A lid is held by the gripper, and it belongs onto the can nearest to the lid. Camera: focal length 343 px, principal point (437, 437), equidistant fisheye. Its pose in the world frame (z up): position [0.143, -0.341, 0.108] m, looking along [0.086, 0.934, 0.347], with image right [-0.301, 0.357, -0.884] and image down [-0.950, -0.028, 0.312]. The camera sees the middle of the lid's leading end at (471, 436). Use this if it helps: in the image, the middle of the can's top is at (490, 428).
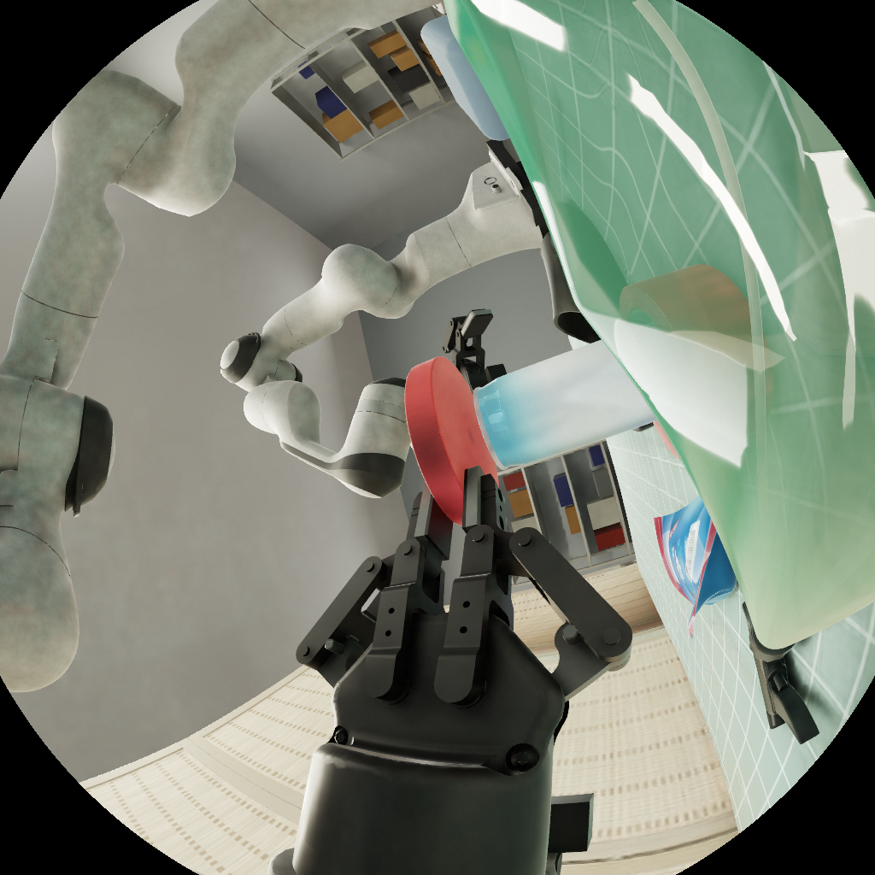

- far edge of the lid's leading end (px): (487, 430)
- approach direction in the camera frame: [0.88, -0.31, -0.35]
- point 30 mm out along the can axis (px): (443, 444)
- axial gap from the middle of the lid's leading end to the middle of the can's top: 10.9 mm
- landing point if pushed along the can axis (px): (489, 430)
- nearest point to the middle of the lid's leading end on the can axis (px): (472, 434)
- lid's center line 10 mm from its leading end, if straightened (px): (455, 441)
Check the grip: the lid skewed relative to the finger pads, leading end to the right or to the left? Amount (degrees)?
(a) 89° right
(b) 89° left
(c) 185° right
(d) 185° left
a
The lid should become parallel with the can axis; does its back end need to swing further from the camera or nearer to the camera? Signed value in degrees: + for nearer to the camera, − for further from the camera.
0
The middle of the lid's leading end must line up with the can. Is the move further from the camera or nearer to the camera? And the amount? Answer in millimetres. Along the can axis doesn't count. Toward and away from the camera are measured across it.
Unclear from this view: somewhere between 5.0 mm nearer and 7.0 mm further. A closer look or another angle would help.
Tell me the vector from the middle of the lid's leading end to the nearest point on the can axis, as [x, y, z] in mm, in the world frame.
[0.9, 5.2, 0.0]
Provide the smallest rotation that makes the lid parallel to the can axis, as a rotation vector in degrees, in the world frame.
[-1, -1, 0]
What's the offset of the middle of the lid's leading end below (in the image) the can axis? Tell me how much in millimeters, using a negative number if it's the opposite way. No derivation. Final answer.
0.6
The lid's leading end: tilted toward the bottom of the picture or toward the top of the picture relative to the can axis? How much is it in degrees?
1° down
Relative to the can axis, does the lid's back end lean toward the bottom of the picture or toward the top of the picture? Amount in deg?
1° up
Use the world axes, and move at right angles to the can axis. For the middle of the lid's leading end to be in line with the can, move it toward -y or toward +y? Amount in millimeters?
Unclear from this view: probably between 1.0 mm -y and 11.0 mm +y. A closer look or another angle would help.
